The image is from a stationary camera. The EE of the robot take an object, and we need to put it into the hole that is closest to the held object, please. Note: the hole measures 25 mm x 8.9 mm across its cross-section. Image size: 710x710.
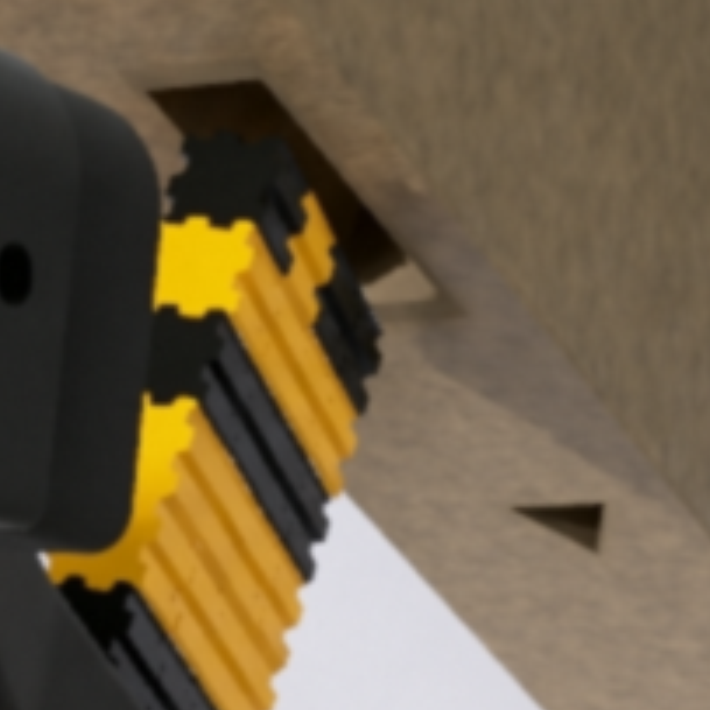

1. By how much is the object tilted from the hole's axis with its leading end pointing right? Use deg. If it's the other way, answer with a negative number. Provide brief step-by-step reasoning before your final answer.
Leading end at (290, 230)
30 mm back along its center line: (155, 638)
If it were straight, that would be at (169, 634)
The difference has a component of 12.2 px left
At about 16.26 px/mm, that's 12.2 / 16.26 = 0.8 mm
Its tail end leans asin(0.8 / 30) = 2° that way, so its leading end points right
=> 2
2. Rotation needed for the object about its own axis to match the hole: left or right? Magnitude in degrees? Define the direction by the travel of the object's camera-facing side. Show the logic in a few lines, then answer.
Across its leading end, its midline runs from (241, 225) to (339, 235)
Matched to the hole, that would run from (246, 232) to (334, 229)
So it's rolled about 13° right
=> 13° left
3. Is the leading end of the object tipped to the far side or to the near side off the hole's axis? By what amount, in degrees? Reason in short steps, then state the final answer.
Leading end at (290, 230)
30 mm back along its center line: (155, 638)
If it were straight, that would be at (169, 634)
The difference has a component of 8.1 px to the far side
At about 6.75 px/mm, that's 8.1 / 6.75 = 1.2 mm
Its tail end leans asin(1.2 / 30) = 2° that way, so its leading end points to the near side
=> 2° to the near side
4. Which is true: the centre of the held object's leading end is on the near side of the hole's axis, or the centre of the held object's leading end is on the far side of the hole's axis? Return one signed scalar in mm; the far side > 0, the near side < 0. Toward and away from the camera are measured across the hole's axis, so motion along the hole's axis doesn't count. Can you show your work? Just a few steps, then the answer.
Leading end at (290, 230), hole at (297, 197)
Gap along the axis ≈ 2.9 mm
Pushed straight in, it lands at (301, 193)
Its miss has a component of 5.2 px to the near side
Scale that way ≈ 7.87 px/mm
Offset = 5.2 / 7.87 = 0.7 mm
=> -0.7
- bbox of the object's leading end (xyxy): [187, 125, 386, 329]
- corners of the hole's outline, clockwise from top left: (143, 90), (261, 78), (443, 298), (329, 306)
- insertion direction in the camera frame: [0.22, -0.87, 0.43]
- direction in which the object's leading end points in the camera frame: [0.25, -0.88, 0.40]
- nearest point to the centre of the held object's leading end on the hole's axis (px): (285, 234)
